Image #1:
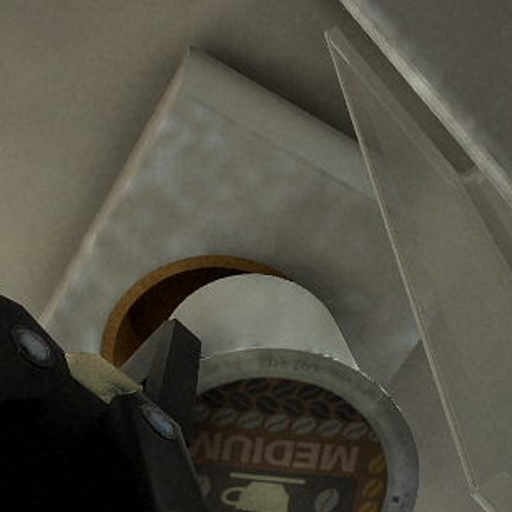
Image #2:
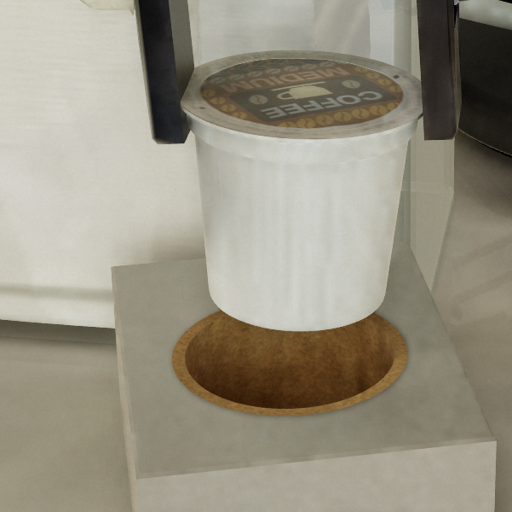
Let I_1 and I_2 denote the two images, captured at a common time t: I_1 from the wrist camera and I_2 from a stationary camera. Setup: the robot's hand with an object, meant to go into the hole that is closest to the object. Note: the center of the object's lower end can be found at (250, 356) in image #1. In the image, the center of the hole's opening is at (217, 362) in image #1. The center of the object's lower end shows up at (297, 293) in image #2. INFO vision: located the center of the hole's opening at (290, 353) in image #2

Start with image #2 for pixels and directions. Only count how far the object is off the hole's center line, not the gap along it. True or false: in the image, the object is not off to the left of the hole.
True
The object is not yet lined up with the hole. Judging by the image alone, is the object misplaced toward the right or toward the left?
Toward the right
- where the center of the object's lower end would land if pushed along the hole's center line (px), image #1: (250, 335)
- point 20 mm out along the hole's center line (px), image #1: (213, 411)
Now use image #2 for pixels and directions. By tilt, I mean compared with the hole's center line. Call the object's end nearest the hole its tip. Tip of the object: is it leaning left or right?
Left.
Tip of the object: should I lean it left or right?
Right.
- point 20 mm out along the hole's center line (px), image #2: (288, 267)
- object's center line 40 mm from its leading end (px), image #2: (302, 113)
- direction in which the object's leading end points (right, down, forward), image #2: [-0.05, 0.92, 0.39]
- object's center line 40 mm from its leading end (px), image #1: (263, 470)
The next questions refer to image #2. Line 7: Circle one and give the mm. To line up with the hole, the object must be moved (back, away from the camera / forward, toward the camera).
Forward, toward the camera, 9.1 mm
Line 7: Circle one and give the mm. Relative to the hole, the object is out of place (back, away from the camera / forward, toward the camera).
Back, away from the camera, 9.1 mm
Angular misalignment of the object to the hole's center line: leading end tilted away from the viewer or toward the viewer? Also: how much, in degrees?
toward, 2°
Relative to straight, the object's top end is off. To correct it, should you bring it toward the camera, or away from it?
toward
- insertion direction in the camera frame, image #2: [0.00, 0.91, 0.42]
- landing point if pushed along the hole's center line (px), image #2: (298, 331)
